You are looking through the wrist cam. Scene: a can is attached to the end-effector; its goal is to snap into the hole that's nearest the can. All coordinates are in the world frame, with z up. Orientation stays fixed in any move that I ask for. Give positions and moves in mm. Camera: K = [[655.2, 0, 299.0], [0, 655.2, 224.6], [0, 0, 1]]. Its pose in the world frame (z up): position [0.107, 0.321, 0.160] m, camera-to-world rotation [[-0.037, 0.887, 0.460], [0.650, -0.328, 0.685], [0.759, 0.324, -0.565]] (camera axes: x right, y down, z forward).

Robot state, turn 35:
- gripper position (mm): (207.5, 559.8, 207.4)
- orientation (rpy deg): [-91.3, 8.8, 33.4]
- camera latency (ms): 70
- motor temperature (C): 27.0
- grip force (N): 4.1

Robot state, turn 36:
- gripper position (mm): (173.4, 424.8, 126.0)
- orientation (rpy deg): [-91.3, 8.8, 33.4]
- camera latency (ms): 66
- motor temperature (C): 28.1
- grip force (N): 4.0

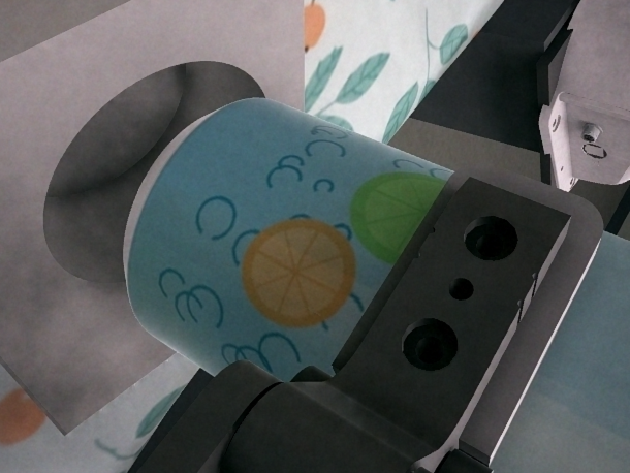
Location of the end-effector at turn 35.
(207.5, 559.8, 207.4)
